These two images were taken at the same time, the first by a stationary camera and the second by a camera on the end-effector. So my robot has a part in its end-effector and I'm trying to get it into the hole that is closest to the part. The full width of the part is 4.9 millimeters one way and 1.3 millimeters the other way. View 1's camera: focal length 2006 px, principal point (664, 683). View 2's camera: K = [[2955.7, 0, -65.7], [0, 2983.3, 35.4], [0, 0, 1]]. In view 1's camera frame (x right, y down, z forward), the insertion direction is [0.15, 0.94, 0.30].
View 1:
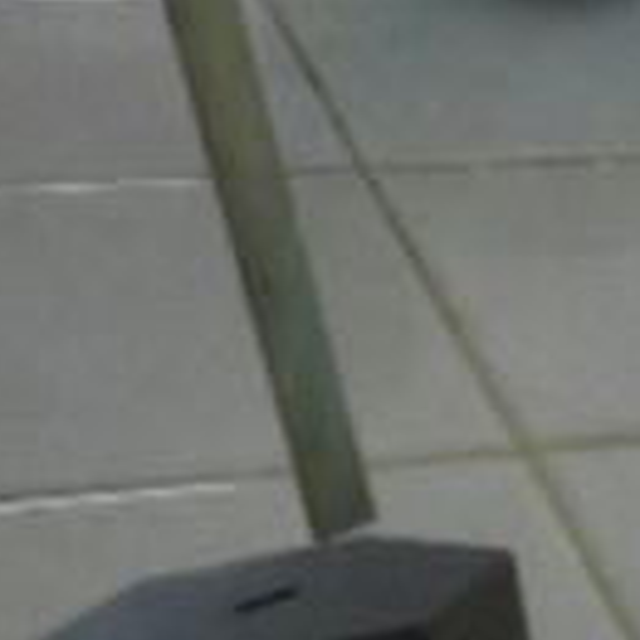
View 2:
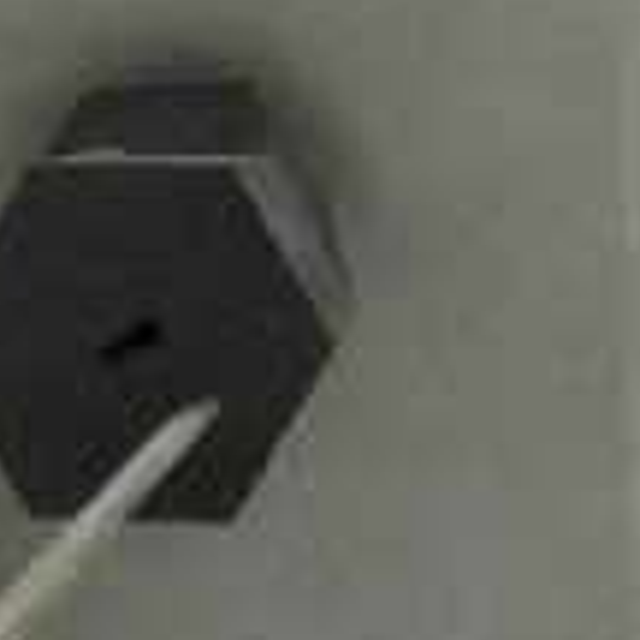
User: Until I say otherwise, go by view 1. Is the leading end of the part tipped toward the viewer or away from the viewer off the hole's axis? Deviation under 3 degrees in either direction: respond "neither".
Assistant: away
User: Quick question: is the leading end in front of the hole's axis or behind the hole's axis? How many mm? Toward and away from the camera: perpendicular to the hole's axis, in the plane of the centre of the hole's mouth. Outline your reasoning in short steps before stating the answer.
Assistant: Leading end at (346, 530), hole at (267, 600)
Gap along the axis ≈ 5.0 mm
Pushed straight in, it lands at (361, 599)
Its miss has a component of 18.1 px toward the viewer
Scale that way ≈ 3.33 px/mm
Offset = 18.1 / 3.33 = 5.4 mm
Answer: 5.4 mm in front
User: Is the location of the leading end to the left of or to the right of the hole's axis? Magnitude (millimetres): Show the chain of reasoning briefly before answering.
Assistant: Leading end at (346, 530), hole at (267, 600)
Gap along the axis ≈ 5.0 mm
Pushed straight in, it lands at (361, 599)
Its miss has a component of 91.5 px to the right
Scale that way ≈ 14.46 px/mm
Offset = 91.5 / 14.46 = 6.3 mm
Answer: 6.3 mm right
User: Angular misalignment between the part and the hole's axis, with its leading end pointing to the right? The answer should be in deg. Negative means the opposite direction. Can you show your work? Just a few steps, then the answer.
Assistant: Leading end at (346, 530)
20 mm back along its center line: (267, 242)
If it were straight, that would be at (285, 237)
The difference has a component of 18.7 px to the left
At about 15.58 px/mm, that's 18.7 / 15.58 = 1.2 mm
Its rear end leans asin(1.2 / 20) = 3° that way, so its leading end points to the right
Answer: 3
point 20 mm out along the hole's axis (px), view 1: (205, 322)
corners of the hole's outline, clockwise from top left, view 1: (227, 610), (291, 587), (307, 590), (242, 613)
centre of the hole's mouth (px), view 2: (130, 342)
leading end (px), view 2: (193, 416)
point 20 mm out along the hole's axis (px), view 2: (101, 363)
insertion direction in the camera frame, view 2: [0.18, 0.02, 0.98]
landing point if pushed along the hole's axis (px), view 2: (198, 410)
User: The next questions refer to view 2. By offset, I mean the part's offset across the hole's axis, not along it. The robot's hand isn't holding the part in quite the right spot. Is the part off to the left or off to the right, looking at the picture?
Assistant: It's off to the right.
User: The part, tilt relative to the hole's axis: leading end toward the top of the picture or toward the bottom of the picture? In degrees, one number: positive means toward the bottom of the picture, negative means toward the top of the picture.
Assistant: -4
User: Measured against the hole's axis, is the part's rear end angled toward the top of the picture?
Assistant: no
